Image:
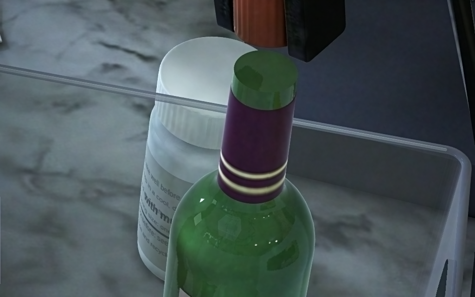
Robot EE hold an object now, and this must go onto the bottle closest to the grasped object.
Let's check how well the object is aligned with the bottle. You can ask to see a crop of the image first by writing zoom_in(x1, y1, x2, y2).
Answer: zoom_in(180, 0, 330, 150)
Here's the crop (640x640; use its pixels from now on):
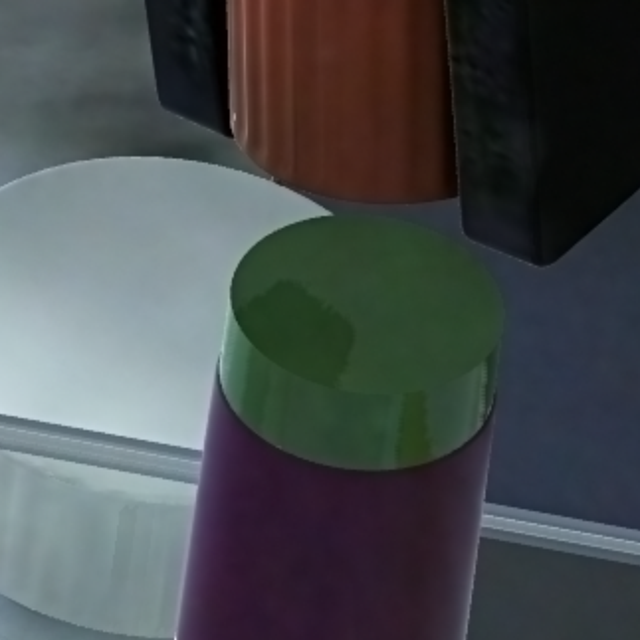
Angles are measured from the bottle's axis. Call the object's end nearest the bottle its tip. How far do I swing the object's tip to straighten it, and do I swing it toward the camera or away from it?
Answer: 6°, away from the camera
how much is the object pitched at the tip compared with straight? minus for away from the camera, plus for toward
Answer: +6°
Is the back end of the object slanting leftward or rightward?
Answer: It slants leftward.
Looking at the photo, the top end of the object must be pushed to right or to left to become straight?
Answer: right
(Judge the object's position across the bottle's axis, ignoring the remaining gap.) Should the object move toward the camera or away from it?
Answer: away
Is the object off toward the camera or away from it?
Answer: toward
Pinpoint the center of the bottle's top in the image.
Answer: (367, 302)
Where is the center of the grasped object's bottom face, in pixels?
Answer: (394, 117)
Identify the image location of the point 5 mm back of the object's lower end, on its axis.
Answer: (394, 59)
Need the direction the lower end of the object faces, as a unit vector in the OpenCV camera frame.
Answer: [0.02, 0.81, 0.59]
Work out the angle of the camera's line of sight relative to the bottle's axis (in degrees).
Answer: 50 degrees
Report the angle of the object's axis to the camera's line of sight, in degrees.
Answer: 58 degrees
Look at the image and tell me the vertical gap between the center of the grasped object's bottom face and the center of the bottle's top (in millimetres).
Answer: 19.5 mm
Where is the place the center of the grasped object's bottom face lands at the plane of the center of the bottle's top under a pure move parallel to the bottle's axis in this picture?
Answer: (365, 320)
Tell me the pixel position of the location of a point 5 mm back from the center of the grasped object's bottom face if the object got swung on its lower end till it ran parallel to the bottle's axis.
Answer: (402, 64)
